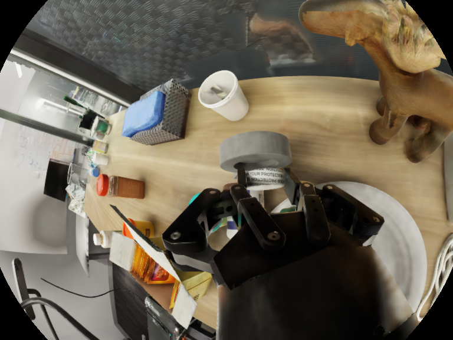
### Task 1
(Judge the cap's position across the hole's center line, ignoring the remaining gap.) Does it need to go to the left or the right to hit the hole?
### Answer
left
